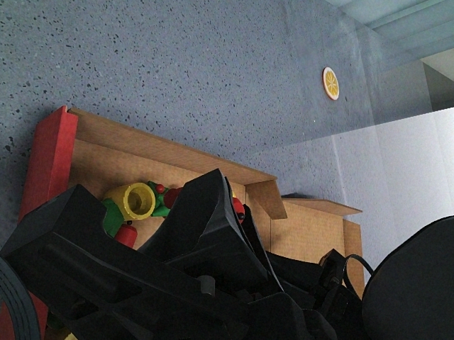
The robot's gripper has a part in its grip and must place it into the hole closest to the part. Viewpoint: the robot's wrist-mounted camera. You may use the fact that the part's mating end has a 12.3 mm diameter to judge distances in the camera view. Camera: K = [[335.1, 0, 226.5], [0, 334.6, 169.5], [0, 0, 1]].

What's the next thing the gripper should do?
Swing the part's back end 13.4 deg toward the top of the picture and 4.8 deg away from the viewer, pivoting on its leading end. Then push it straight in.
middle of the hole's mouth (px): (140, 200)
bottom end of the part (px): (171, 198)
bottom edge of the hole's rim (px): (142, 214)
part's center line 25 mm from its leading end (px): (198, 205)
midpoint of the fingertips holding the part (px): (218, 195)
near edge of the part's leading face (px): (162, 199)
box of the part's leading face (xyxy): [162, 188, 179, 208]
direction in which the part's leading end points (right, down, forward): [-0.70, -0.09, 0.71]
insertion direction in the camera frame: [-0.74, 0.15, 0.66]
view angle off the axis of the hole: 33.7 deg
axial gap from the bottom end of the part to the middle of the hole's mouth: 32 mm
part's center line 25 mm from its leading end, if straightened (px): (200, 193)
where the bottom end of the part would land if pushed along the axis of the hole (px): (139, 203)
